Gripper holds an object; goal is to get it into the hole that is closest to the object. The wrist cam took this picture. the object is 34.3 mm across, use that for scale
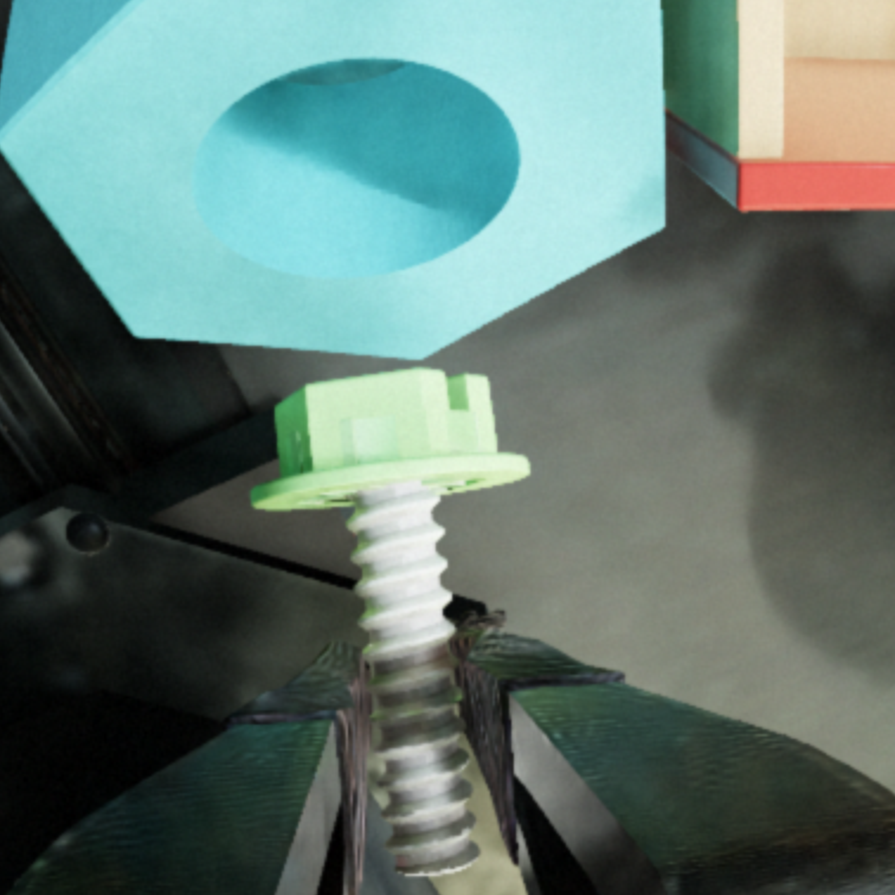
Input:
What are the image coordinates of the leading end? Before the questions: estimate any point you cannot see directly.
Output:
(378, 389)
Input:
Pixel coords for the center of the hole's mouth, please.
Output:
(356, 179)
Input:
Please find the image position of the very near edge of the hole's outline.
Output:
(342, 59)
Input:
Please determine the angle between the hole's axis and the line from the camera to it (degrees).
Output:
48
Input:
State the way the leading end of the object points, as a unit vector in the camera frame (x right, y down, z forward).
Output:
[-0.12, -0.99, 0.00]
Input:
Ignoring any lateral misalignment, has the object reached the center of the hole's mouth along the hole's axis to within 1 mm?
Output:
no
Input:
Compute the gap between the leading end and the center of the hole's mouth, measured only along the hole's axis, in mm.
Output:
13.9
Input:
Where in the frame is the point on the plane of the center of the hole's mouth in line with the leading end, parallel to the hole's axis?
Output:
(368, 299)
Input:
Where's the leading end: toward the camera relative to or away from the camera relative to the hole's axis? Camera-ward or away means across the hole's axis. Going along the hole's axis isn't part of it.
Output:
away
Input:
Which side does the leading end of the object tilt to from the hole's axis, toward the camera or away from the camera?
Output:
toward
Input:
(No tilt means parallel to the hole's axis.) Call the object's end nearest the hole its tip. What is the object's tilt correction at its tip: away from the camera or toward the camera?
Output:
The tip needs 22° away from the camera.
